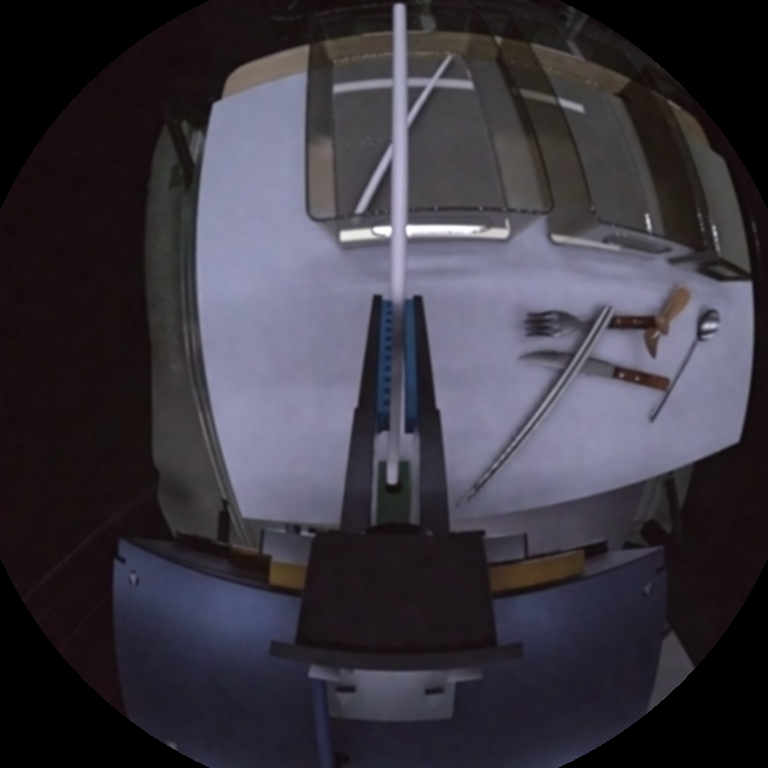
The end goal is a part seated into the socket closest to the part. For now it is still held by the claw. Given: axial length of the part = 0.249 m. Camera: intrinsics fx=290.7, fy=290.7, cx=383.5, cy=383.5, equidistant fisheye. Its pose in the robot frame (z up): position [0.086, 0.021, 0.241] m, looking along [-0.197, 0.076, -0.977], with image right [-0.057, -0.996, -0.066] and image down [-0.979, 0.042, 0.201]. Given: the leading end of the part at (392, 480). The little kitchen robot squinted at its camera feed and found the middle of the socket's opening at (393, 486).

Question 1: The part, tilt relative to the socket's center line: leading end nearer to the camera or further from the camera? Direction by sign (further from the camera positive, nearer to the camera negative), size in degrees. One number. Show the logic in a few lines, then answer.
Leading end at (392, 480)
50 mm back along its center line: (393, 431)
If it were straight, that would be at (386, 428)
The difference has a component of 3.1 px nearer to the camera
At about 1.26 px/mm, that's 3.1 / 1.26 = 2.5 mm
Its back end leans asin(2.5 / 50) = 3° that way, so its leading end points further from the camera
=> +3
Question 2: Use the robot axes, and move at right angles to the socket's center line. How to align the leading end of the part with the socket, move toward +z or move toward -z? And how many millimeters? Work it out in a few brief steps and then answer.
Move to the right ≈ 0.8 mm, along [0.04, -1.00, -0.09]
Move further from the camera ≈ 5.0 mm, along [0.41, 0.10, -0.91]
z: 0.8 × -0.09 + 5.0 × -0.91 = -4.6 mm
=> 4.6 mm -z
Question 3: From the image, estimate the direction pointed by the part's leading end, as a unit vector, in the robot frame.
[-0.89, 0.08, -0.45]
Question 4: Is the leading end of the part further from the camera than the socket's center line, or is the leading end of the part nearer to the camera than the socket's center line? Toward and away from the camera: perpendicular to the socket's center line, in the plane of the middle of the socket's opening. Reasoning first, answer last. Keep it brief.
Leading end at (392, 480), socket at (393, 486)
Gap along the axis ≈ 15.0 mm
Pushed straight in, it lands at (393, 492)
Its miss has a component of 5.6 px nearer to the camera
Scale that way ≈ 1.13 px/mm
Offset = 5.6 / 1.13 = 5.0 mm
=> Nearer
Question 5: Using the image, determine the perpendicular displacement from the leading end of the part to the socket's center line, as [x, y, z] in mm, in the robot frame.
[2.1, -0.3, -4.6]
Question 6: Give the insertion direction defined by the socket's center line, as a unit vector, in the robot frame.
[-0.91, 0.00, -0.41]
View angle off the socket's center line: 34°
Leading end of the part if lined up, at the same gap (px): (392, 474)
